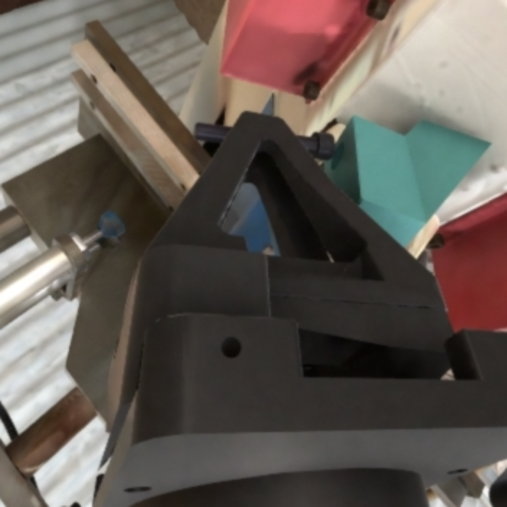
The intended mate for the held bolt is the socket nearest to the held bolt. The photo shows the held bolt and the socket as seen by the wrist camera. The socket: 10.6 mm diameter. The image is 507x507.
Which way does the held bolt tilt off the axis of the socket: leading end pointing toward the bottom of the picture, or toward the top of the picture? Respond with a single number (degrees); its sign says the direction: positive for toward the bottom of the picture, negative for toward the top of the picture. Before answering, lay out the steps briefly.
Leading end at (329, 147)
30 mm back along its center line: (249, 137)
If it were straight, that would be at (251, 116)
The difference has a component of 20.5 px toward the bottom of the picture
At about 2.93 px/mm, that's 20.5 / 2.93 = 7.0 mm
Its rear end leans asin(7.0 / 30) = 13° that way, so its leading end points toward the top of the picture
=> -13
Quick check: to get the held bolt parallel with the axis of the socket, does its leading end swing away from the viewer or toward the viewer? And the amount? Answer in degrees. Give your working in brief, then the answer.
If it were straight, the held bolt would be seen about 74° from end-on
It's seen about 64° from end-on
Its rear end leans 74 - 64 = 10° toward the viewer, so its leading end points away from the viewer
=> toward, 10°
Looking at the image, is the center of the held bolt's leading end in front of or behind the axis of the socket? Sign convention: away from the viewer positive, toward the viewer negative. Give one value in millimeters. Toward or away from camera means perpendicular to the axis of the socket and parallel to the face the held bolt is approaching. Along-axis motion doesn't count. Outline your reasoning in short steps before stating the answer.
Leading end at (329, 147), socket at (337, 155)
Gap along the axis ≈ 3.7 mm
Pushed straight in, it lands at (338, 150)
Its miss has a component of 0.9 px away from the viewer
Scale that way ≈ 0.82 px/mm
Offset = 0.9 / 0.82 = 1.1 mm
=> 1.1
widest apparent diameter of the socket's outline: 30 px
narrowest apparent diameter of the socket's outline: 9 px
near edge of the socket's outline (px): (341, 157)
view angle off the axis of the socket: 73°
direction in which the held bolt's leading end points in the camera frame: [0.93, 0.12, 0.36]
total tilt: 17°
